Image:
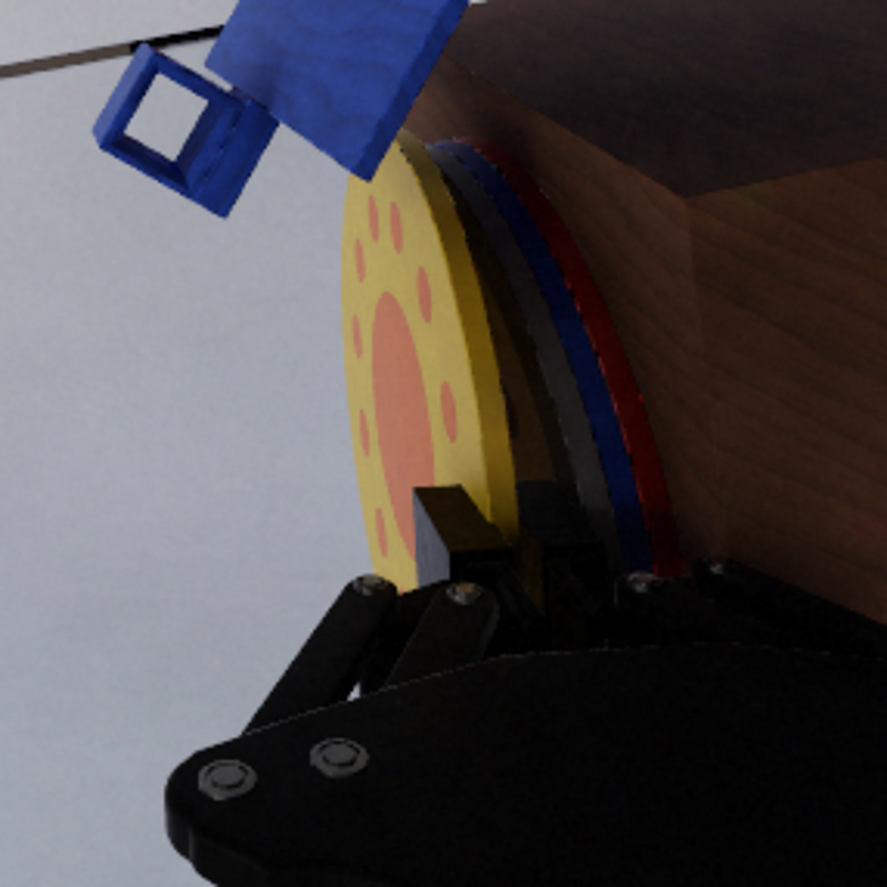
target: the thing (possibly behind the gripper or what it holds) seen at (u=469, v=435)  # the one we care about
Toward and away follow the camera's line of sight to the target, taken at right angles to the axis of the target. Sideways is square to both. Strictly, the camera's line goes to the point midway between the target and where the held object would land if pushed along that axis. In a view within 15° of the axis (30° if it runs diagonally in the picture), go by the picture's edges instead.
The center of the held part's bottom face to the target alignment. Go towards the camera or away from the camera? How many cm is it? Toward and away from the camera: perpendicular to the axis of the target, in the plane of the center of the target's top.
away, 0.45 cm
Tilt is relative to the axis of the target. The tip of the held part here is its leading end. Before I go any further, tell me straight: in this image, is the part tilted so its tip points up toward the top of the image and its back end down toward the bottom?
No
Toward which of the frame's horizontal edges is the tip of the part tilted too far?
Toward the bottom edge
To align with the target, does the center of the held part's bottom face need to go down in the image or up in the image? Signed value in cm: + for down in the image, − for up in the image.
0.33
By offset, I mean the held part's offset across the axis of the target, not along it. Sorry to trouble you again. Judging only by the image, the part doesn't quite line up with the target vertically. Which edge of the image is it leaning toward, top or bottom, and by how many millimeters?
Top, 3.3 mm
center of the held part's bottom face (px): [425, 421]
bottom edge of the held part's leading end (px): [475, 766]
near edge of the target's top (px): [558, 418]
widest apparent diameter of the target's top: 645 px
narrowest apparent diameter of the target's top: 151 px
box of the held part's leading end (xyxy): [361, 127, 524, 767]
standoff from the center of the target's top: 0.75 cm
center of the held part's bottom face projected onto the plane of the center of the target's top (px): [470, 411]
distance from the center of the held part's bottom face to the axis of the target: 0.56 cm
